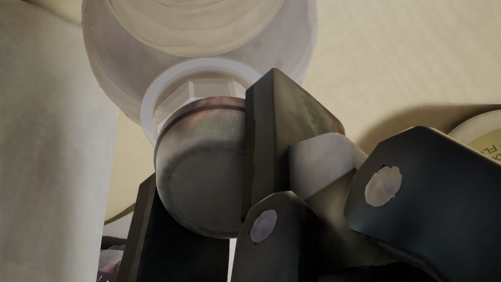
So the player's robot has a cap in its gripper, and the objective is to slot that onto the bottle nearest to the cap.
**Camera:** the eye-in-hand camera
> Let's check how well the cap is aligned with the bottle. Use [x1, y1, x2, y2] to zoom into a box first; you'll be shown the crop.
[60, 30, 300, 270]
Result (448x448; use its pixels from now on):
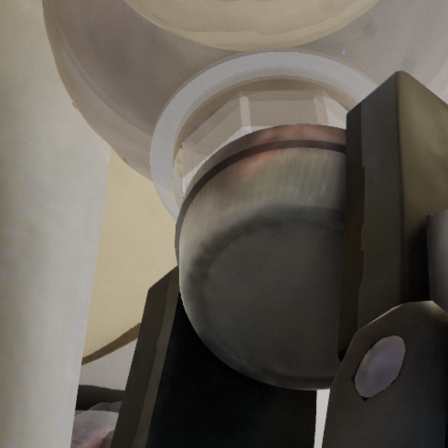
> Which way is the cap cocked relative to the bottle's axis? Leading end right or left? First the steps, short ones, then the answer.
Leading end at (310, 238)
10 mm back along its center line: (304, 296)
If it were straight, that would be at (318, 299)
The difference has a component of 13.8 px left
At about 9.55 px/mm, that's 13.8 / 9.55 = 1.4 mm
Its back end leans asin(1.4 / 10) = 8° that way, so its leading end points right
So: Right
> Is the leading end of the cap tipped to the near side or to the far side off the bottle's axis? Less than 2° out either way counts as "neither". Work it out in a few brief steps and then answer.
If it were straight, the cap would be seen about 41° from end-on
It's seen about 38° from end-on
Its back end leans 41 - 38 = 3° to the near side, so its leading end points to the far side
So: Far side
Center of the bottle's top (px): (284, 208)
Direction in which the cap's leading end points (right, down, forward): [0.03, -0.58, 0.81]
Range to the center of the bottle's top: 12.5 cm
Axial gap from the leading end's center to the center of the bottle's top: 5.5 mm
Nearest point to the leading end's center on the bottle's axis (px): (287, 239)
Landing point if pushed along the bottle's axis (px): (306, 207)
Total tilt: 9°
